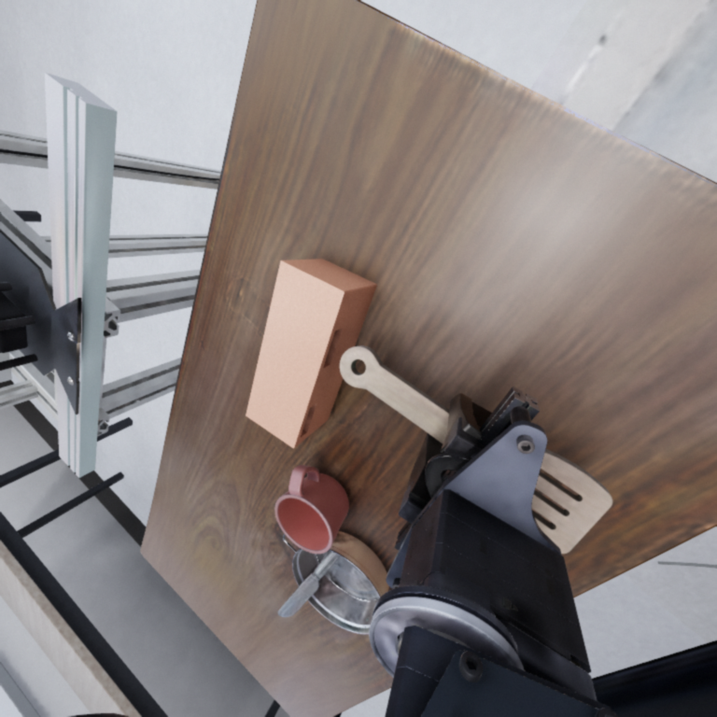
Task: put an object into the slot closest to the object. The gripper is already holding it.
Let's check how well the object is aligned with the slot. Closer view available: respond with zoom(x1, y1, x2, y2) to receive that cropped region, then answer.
zoom(270, 250, 480, 460)
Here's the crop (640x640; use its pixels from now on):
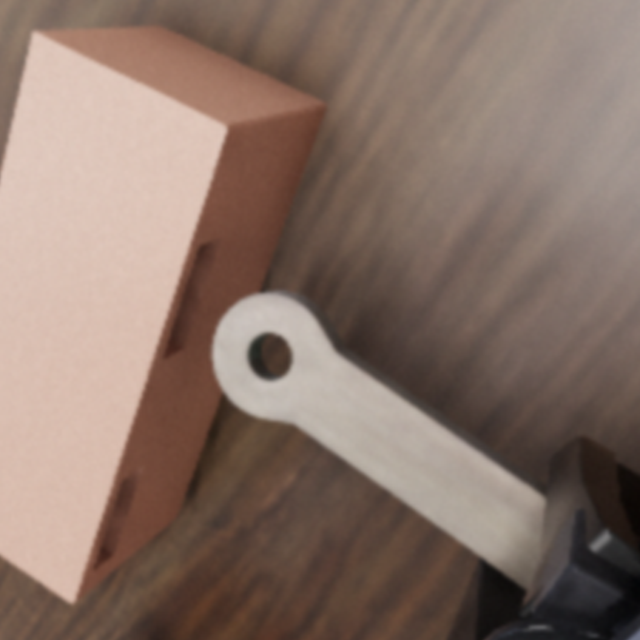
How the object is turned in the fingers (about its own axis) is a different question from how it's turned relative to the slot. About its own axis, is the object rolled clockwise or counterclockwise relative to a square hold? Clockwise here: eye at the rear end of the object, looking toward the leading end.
Clockwise
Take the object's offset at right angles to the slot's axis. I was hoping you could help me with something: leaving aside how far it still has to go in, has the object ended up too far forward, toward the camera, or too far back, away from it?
forward
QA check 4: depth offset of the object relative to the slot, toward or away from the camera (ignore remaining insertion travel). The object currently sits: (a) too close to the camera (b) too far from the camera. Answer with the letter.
a
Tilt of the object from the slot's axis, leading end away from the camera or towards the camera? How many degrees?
0°
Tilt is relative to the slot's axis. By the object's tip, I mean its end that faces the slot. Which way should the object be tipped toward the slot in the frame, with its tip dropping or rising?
dropping
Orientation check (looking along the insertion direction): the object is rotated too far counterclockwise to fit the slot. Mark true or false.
False
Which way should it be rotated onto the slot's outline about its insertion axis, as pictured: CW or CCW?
CCW
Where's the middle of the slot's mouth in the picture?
(191, 299)
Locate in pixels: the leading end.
(226, 320)
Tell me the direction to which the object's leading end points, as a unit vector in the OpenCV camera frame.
[-0.79, -0.54, 0.29]
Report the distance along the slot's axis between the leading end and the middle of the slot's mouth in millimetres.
10.5 mm
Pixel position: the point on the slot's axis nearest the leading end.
(232, 322)
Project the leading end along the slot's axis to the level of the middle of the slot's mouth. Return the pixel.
(184, 297)
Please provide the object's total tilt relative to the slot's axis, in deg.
6°
